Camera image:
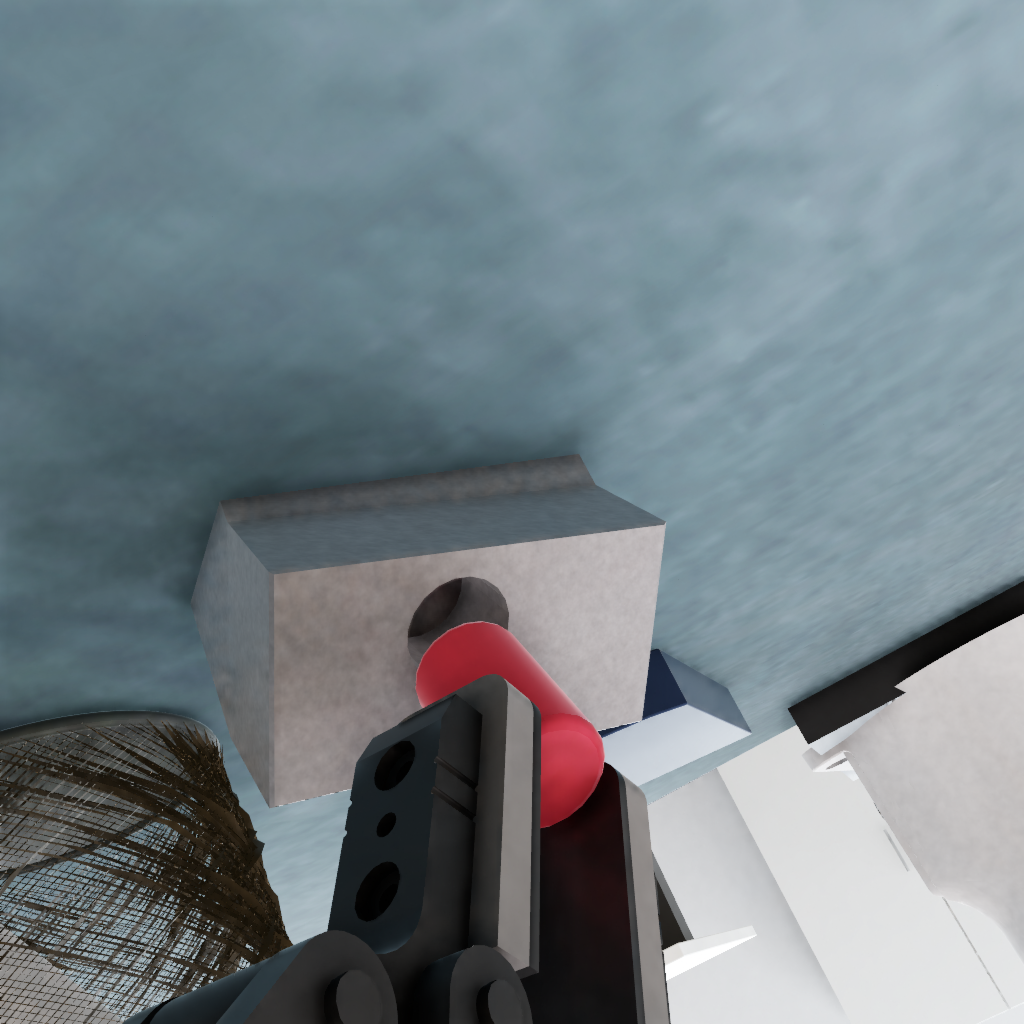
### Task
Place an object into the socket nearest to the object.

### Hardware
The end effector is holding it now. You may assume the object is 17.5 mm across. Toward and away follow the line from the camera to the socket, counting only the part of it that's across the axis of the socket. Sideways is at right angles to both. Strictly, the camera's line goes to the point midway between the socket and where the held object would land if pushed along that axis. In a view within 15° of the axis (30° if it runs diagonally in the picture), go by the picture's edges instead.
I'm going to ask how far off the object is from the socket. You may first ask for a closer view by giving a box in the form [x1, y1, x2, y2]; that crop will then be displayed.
[270, 500, 650, 880]
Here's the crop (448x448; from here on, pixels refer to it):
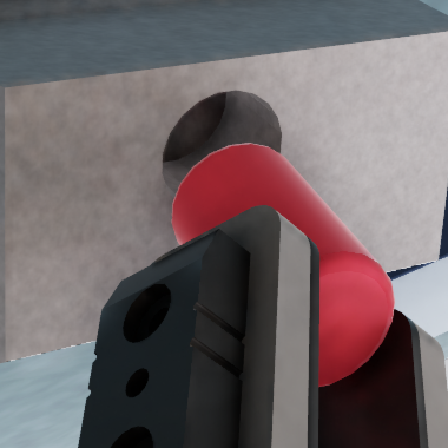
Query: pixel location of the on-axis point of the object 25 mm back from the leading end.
(314, 307)
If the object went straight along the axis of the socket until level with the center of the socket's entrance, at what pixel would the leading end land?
(202, 171)
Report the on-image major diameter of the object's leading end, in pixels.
135 px
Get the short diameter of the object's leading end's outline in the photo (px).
106 px
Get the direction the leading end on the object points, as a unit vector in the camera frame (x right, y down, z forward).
[-0.41, -0.36, 0.84]
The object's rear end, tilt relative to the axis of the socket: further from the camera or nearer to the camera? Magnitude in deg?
Nearer, 1.1°
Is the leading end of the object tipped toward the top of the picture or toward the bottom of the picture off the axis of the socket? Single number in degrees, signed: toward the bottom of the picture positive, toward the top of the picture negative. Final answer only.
-5.4
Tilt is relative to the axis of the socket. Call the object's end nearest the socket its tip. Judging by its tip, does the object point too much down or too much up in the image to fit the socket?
up
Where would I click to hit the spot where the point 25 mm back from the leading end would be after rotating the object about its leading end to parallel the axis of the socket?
(330, 294)
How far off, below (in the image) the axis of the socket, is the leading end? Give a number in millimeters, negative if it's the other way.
4
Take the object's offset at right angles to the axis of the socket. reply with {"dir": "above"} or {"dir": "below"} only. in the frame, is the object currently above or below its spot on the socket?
{"dir": "below"}
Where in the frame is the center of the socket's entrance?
(223, 152)
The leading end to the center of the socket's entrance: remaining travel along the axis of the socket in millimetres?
9 mm
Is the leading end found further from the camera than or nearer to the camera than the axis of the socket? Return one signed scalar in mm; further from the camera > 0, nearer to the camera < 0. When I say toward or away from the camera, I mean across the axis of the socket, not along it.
0
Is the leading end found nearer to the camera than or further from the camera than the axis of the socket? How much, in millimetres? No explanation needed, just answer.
0 mm
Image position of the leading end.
(232, 199)
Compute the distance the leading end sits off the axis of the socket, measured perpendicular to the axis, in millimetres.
4 mm
